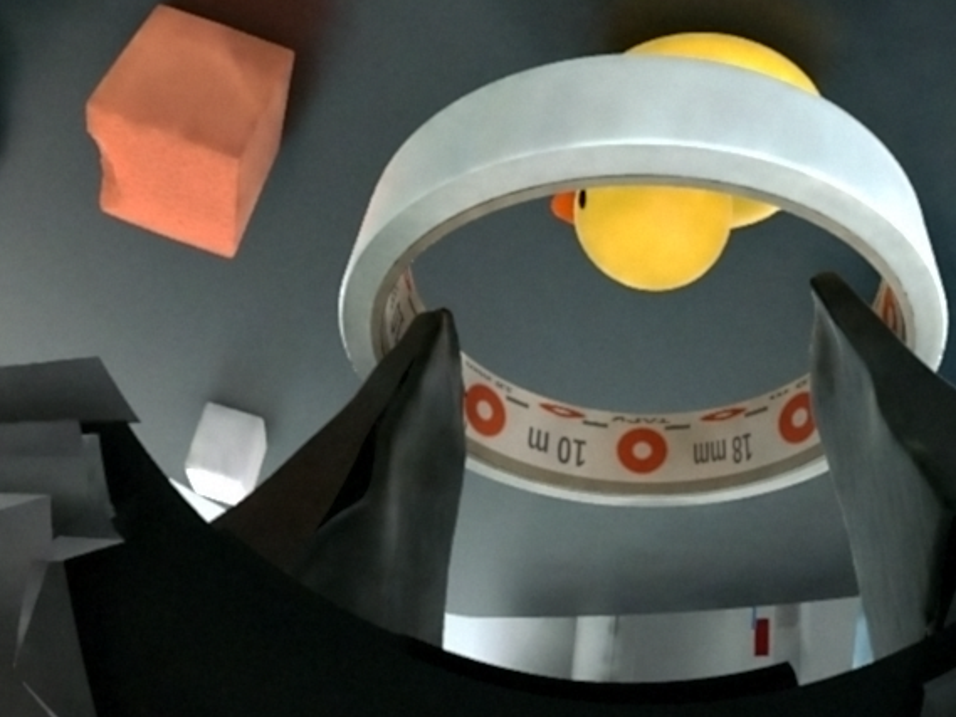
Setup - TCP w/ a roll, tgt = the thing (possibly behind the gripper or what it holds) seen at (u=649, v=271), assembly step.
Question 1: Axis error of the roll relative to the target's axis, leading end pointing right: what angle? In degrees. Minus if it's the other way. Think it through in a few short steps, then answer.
Leading end at (644, 286)
10 mm back along its center line: (643, 336)
If it were straight, that would be at (640, 338)
The difference has a component of 3.0 px right
At about 6.56 px/mm, that's 3.0 / 6.56 = 0.5 mm
Its tail end leans asin(0.5 / 10) = 3° that way, so its leading end points left
Answer: -3
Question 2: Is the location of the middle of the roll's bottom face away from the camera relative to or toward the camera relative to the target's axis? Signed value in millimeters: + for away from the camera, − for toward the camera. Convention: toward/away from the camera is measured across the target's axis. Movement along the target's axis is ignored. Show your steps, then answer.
Leading end at (644, 286), target at (649, 271)
Gap along the axis ≈ 7.7 mm
Pushed straight on, it lands at (648, 248)
Its miss has a component of 22.7 px toward the camera
Scale that way ≈ 3.65 px/mm
Offset = 22.7 / 3.65 = 6.2 mm
Answer: -6.2
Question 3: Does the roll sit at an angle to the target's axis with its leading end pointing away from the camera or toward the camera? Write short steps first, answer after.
If it were straight, the roll would be seen about 54° from end-on
It's seen about 49° from end-on
Its tail end leans 54 - 49 = 5° toward the camera, so its leading end points away from the camera
Answer: away
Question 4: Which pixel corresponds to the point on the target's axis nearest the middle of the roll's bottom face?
(646, 308)
